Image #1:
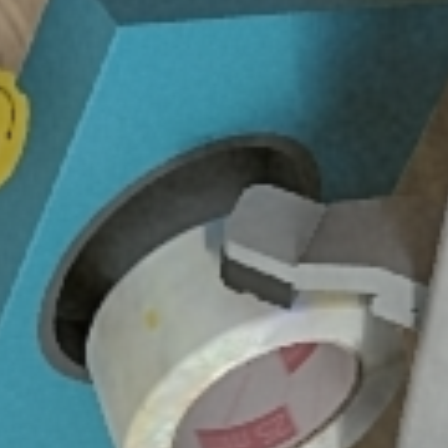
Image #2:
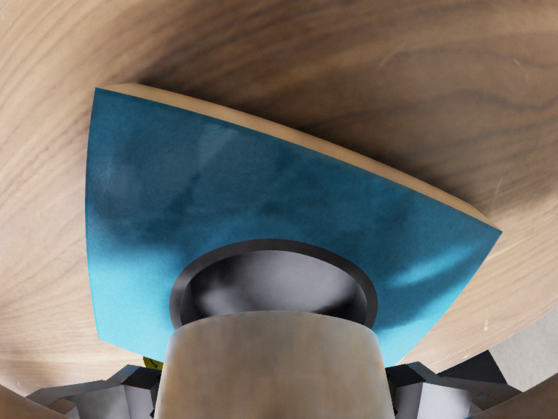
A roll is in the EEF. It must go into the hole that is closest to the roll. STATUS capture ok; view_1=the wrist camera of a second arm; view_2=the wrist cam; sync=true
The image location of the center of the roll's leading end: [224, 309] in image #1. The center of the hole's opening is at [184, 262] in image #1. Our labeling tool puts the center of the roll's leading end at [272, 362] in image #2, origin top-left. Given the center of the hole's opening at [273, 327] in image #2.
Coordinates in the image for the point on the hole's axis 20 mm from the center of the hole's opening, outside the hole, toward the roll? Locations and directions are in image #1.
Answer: [228, 323]
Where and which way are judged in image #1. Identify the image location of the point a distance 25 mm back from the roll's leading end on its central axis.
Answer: [263, 398]
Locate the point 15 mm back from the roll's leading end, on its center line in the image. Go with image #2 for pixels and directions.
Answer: [273, 406]
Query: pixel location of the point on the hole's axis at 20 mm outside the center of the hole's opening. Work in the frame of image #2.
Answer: [273, 373]
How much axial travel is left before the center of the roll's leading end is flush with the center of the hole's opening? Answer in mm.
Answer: 16.3 mm
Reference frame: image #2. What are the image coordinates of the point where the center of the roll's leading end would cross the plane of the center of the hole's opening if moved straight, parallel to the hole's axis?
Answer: [272, 325]
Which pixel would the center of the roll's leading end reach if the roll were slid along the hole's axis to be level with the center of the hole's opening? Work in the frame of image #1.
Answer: [188, 260]
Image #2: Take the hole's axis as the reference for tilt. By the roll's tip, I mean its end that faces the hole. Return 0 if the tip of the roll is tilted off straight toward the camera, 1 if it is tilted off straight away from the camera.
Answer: 0
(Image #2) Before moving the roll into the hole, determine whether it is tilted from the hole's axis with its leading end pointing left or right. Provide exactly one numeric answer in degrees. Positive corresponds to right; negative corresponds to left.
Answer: -0.9
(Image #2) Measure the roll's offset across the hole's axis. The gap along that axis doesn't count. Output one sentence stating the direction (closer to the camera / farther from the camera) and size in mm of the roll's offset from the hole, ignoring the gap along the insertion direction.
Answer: The roll is 1.1 mm closer to the camera.
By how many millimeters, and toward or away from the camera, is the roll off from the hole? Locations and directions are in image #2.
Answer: 1.1 mm toward the camera.
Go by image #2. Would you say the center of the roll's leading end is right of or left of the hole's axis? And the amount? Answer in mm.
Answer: Left, 0.1 mm
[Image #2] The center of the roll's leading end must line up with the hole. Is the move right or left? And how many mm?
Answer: Right, 0.1 mm
